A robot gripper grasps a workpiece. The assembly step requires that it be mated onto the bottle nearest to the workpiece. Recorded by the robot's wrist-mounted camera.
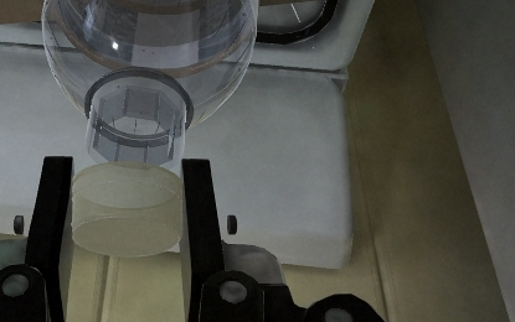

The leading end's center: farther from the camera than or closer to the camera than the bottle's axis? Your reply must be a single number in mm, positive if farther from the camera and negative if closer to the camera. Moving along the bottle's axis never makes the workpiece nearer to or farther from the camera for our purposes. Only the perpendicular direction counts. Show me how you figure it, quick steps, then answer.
Leading end at (126, 187), bottle at (134, 142)
Gap along the axis ≈ 10.8 mm
Pushed straight on, it lands at (130, 153)
Its miss has a component of 11.3 px farther from the camera
Scale that way ≈ 2.58 px/mm
Offset = 11.3 / 2.58 = 4.4 mm
Answer: 4.4

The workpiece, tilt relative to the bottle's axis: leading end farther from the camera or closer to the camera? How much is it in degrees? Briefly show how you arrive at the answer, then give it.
Leading end at (126, 187)
10 mm back along its center line: (125, 225)
If it were straight, that would be at (122, 221)
The difference has a component of 4.8 px farther from the camera
At about 2.41 px/mm, that's 4.8 / 2.41 = 2.0 mm
Its back end leans asin(2.0 / 10) = 12° that way, so its leading end points closer to the camera
Answer: Closer, 12°

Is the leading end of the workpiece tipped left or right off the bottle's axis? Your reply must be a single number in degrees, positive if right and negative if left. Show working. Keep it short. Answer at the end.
Leading end at (126, 187)
10 mm back along its center line: (125, 225)
If it were straight, that would be at (122, 221)
The difference has a component of 3.7 px right
At about 4.26 px/mm, that's 3.7 / 4.26 = 0.9 mm
Its back end leans asin(0.9 / 10) = 5° that way, so its leading end points left
Answer: -5

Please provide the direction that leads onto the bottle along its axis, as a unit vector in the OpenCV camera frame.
[0.12, -0.74, 0.66]

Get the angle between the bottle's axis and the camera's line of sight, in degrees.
49°

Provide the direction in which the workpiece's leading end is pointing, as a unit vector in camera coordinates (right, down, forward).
[0.04, -0.87, 0.50]
